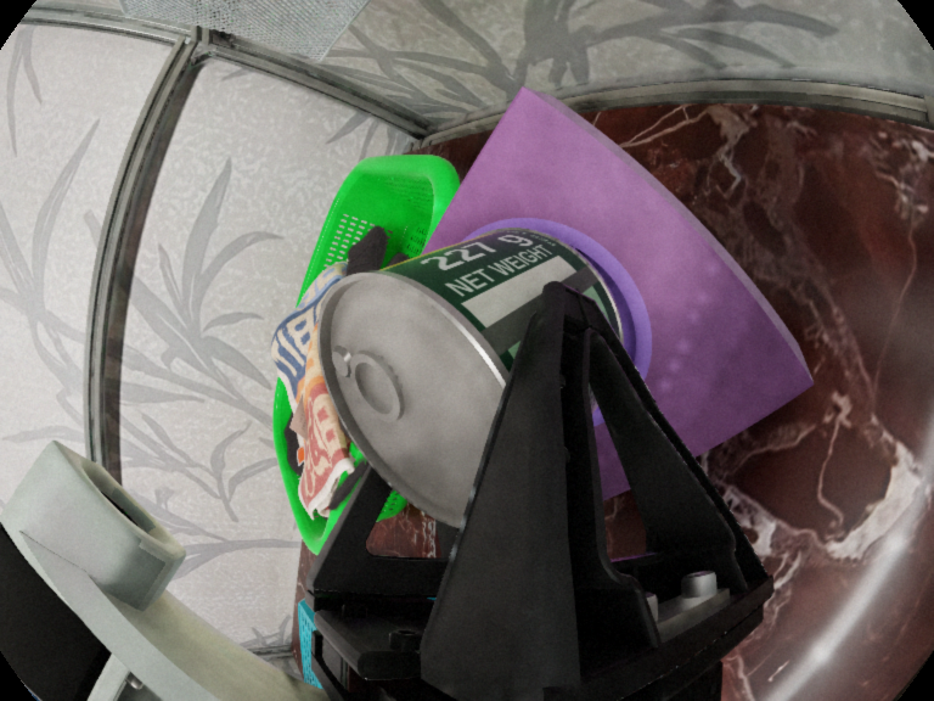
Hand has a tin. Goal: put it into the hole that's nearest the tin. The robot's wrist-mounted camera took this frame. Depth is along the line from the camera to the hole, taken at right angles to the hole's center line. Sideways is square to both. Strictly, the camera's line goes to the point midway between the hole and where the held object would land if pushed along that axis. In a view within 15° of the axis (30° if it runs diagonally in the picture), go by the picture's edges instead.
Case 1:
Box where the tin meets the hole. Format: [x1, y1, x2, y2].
[360, 120, 730, 490]
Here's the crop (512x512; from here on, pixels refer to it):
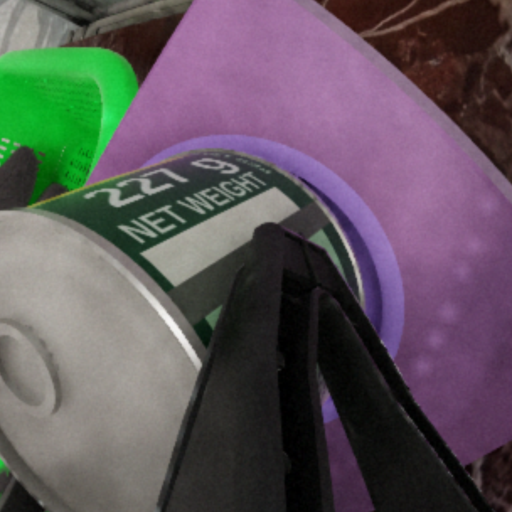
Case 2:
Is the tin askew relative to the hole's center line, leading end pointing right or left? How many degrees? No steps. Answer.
Right, 7°
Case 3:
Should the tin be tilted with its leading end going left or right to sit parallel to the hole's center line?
Left
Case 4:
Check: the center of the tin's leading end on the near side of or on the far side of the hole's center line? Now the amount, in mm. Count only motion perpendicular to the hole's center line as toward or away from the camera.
Near side, 5.2 mm
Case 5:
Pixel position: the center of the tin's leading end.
(227, 292)
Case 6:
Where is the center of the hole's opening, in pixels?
(239, 299)
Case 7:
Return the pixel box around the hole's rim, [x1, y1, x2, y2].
[119, 157, 382, 415]
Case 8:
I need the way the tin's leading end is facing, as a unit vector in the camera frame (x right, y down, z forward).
[0.61, -0.40, 0.68]
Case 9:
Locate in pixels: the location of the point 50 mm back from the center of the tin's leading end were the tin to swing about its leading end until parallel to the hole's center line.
(118, 405)
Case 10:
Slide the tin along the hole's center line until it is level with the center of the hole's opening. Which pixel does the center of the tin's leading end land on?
(239, 278)
